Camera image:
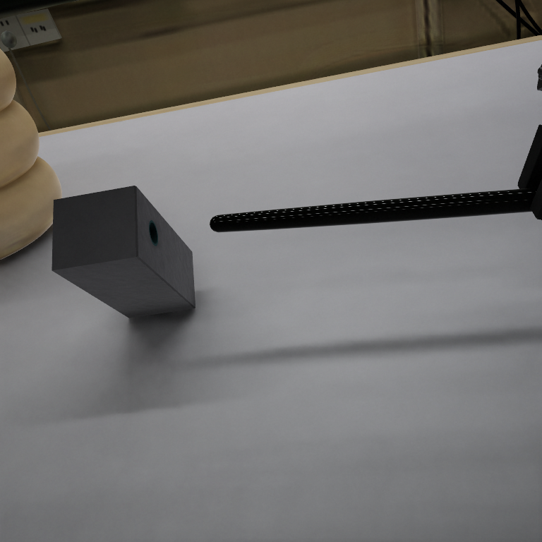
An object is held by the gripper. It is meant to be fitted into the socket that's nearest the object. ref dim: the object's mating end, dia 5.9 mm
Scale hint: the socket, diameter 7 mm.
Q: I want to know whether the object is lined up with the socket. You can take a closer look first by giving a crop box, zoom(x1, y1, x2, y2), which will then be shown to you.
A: zoom(70, 110, 270, 310)
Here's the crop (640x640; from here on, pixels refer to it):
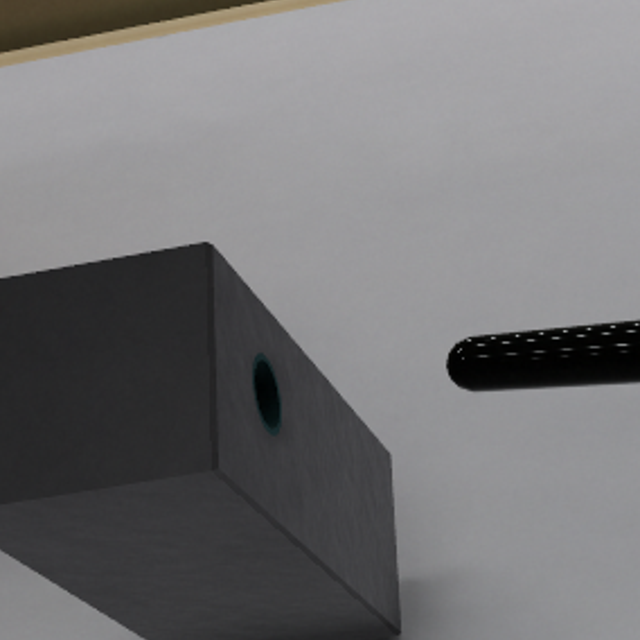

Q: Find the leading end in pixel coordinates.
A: (448, 366)

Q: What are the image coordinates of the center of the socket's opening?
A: (267, 394)

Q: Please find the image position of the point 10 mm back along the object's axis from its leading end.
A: (544, 358)

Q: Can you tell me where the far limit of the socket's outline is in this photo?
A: (277, 392)

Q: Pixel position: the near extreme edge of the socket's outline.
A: (256, 396)

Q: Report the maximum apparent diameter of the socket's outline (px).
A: 70

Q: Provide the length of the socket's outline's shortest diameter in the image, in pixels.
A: 22

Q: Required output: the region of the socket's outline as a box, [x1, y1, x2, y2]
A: [254, 359, 279, 429]

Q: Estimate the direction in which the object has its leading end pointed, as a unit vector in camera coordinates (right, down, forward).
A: [-0.98, 0.06, 0.21]

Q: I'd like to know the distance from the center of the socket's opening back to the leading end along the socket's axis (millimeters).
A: 19

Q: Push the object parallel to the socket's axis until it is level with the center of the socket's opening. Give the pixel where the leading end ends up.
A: (268, 396)

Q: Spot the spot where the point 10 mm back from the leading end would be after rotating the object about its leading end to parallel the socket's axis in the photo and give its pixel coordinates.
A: (545, 350)

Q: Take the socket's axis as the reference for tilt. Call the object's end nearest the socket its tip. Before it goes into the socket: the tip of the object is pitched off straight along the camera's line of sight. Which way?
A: Away from the lens

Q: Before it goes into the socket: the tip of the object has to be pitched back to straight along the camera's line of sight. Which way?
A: Toward the lens

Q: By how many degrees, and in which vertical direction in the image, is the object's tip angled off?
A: 4.6° up

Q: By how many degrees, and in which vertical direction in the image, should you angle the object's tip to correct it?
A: 4.6° down

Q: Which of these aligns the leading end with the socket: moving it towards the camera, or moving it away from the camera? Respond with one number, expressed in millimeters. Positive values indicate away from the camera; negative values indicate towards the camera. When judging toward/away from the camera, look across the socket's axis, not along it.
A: 0
